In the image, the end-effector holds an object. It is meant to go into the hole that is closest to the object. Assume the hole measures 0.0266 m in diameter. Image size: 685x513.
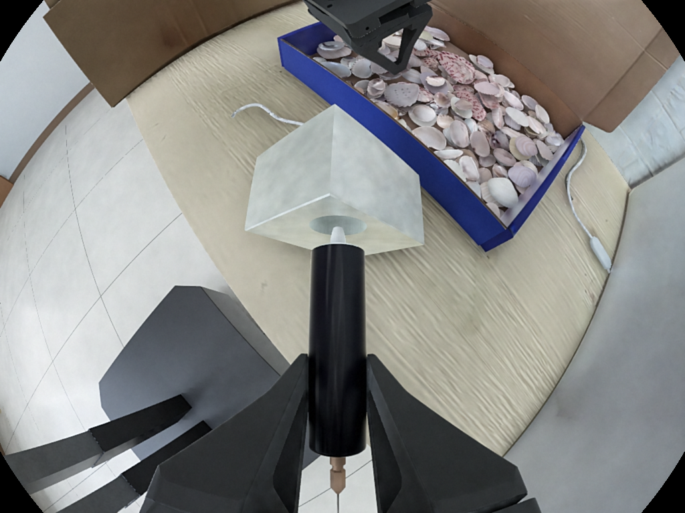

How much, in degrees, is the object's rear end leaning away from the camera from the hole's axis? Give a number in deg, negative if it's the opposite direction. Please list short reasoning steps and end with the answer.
If it were straight, the object would be seen about 70° from end-on
It's seen about 66° from end-on
Its rear end leans 70 - 66 = 4° towards the camera, so its leading end points away from the camera
Answer: -4
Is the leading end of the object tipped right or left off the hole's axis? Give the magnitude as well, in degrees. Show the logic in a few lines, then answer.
Leading end at (338, 228)
50 mm back along its center line: (337, 340)
If it were straight, that would be at (334, 340)
The difference has a component of 3.1 px right
At about 2.39 px/mm, that's 3.1 / 2.39 = 1.3 mm
Its rear end leans asin(1.3 / 50) = 1° that way, so its leading end points left
Answer: 1° left
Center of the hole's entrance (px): (337, 226)
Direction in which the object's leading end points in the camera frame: [0.00, -0.95, 0.32]
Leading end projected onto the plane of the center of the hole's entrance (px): (338, 226)
